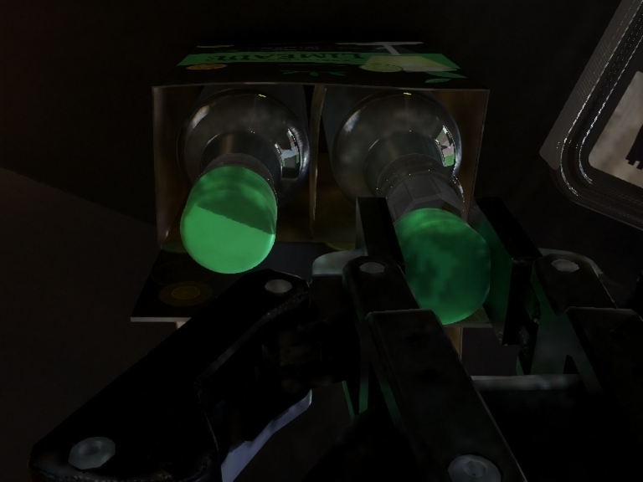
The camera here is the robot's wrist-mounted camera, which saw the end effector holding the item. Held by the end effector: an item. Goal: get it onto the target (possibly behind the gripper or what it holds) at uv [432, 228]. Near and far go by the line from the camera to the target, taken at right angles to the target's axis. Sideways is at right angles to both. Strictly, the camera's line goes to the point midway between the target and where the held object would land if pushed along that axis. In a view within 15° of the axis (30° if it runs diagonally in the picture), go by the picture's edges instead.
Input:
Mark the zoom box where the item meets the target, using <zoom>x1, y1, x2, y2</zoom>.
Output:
<zoom>340, 140, 510, 310</zoom>
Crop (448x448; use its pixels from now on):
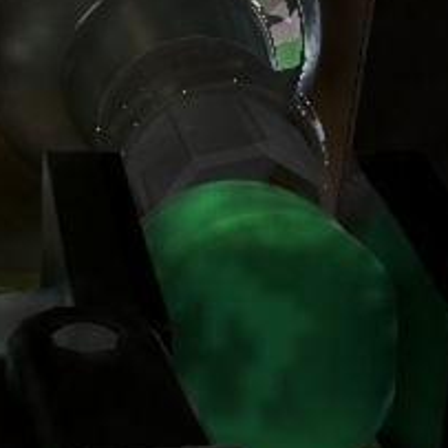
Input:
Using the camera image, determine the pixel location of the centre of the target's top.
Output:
[244, 233]
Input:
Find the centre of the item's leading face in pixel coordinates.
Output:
[230, 304]
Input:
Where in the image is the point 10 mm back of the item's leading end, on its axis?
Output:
[251, 332]
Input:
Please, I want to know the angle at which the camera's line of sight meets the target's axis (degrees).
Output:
26
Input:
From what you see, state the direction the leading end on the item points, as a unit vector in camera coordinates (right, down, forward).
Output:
[-0.04, -0.23, 0.97]
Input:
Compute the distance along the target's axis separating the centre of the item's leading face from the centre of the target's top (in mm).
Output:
9.9
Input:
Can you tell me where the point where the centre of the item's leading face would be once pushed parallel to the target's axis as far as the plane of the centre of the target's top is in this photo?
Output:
[212, 263]
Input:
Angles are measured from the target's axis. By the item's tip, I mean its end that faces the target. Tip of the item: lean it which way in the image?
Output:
Right
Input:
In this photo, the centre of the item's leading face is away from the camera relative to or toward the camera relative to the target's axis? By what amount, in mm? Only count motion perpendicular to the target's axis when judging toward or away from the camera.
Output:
1.6 mm away
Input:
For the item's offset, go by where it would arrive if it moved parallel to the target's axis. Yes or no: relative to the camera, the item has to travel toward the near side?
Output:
Yes
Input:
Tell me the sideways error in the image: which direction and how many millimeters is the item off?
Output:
Left, 4.3 mm
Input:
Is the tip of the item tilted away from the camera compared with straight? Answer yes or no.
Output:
yes
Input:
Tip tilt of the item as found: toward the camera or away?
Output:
As found, the tip is tilted 10° away from the camera.
